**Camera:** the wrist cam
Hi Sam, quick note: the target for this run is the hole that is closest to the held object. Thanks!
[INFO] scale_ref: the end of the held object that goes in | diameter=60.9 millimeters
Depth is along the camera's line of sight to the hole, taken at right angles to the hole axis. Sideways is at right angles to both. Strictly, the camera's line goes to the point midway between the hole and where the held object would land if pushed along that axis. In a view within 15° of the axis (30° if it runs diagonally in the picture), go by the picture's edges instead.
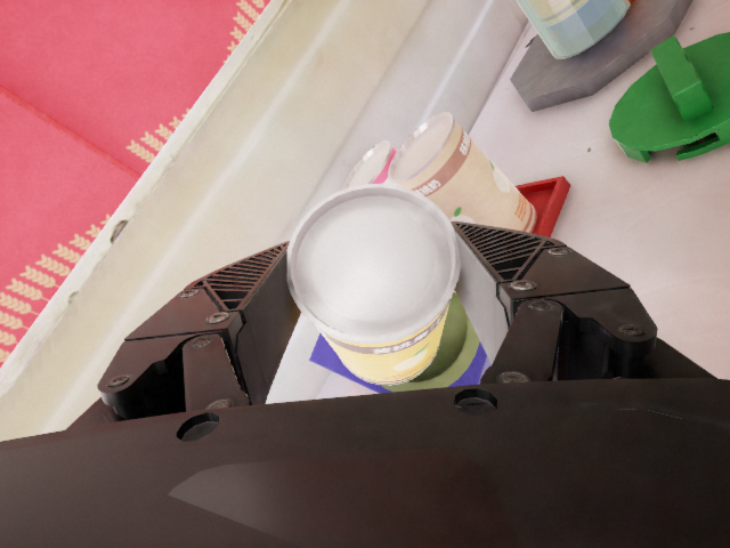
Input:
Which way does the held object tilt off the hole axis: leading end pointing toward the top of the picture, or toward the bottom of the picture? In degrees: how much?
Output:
down, 14°
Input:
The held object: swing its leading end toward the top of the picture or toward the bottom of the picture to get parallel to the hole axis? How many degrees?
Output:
up, 14°
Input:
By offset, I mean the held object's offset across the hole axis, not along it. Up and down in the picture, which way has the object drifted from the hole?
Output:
Down
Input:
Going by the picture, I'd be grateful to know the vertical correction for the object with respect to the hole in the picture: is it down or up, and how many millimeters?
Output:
Up, 9 mm
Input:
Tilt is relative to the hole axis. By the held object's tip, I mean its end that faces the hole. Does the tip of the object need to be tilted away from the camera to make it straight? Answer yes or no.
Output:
no
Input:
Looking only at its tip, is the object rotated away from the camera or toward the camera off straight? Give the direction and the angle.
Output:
Away from the camera, 16°
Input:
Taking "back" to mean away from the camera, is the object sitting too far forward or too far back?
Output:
too far back
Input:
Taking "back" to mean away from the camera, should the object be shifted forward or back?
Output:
forward
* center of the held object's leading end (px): [386, 329]
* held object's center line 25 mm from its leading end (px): [383, 316]
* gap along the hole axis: 20 mm
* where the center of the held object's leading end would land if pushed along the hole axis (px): [399, 335]
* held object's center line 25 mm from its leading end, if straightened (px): [366, 320]
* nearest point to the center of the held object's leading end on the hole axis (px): [400, 319]
